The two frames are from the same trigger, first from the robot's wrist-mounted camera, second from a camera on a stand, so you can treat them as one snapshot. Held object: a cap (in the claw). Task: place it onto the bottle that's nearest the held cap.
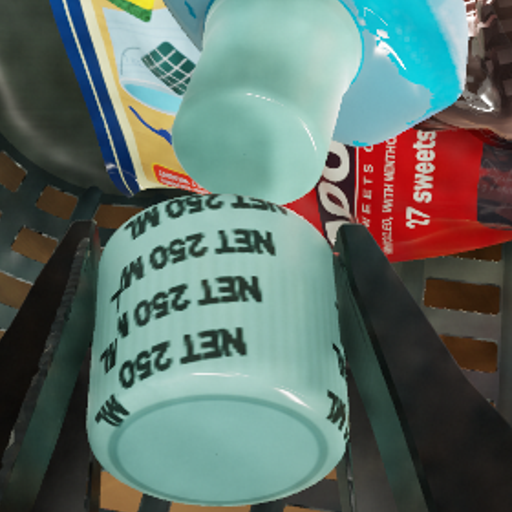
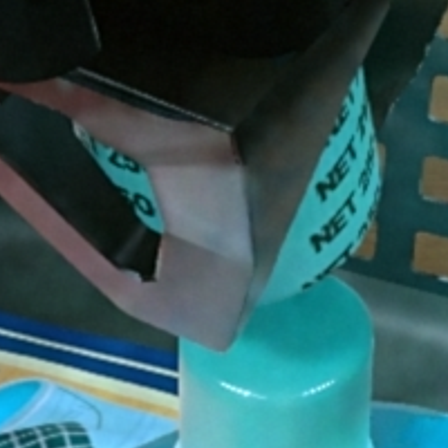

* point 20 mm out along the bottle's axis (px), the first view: [212, 251]
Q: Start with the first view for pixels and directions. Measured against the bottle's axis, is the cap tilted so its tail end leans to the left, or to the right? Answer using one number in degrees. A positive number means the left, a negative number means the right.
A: -14
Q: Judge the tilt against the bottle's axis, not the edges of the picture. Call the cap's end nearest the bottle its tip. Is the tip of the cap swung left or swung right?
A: It's swung left.
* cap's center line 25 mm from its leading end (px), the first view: [217, 428]
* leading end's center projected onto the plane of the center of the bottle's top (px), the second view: [242, 311]
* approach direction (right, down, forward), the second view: [-0.09, 0.80, 0.59]
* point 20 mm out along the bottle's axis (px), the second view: [279, 204]
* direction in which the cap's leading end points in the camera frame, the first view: [0.02, -0.68, 0.73]
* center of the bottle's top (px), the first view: [244, 154]
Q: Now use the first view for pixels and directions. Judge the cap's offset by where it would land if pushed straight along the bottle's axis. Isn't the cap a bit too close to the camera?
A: No
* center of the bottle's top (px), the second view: [276, 324]
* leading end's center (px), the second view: [243, 198]
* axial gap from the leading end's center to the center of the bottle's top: 19 mm
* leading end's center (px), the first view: [217, 268]
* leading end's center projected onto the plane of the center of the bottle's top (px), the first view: [246, 177]
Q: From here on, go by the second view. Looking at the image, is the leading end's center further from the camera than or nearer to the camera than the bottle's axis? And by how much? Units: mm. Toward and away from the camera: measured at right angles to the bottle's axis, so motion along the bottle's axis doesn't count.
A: further, 2 mm
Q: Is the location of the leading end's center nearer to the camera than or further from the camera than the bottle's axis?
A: further
